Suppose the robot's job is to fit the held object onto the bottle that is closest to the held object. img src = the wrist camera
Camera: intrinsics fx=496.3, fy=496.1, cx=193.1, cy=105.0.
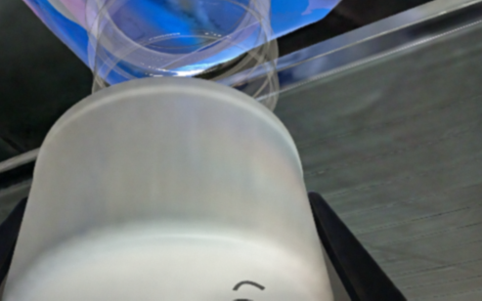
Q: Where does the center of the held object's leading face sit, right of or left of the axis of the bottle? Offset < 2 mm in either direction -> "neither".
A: left
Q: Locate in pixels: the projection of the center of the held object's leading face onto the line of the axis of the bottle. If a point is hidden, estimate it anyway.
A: [188, 182]
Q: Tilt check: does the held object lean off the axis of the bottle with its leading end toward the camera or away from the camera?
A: away
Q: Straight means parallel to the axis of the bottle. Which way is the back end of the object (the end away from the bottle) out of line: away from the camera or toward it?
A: Toward it
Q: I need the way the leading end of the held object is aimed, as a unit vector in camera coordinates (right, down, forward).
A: [-0.04, -0.59, 0.81]
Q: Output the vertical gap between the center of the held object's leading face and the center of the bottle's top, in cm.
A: 1.66
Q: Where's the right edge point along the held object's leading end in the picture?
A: [298, 180]
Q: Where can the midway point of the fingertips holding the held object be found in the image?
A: [179, 226]
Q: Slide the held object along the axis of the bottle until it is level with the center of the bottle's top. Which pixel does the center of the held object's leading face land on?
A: [169, 105]
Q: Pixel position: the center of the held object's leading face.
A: [169, 184]
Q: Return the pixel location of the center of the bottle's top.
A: [185, 104]
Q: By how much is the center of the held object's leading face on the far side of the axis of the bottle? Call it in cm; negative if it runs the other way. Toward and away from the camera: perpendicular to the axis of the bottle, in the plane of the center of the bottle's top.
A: +0.02
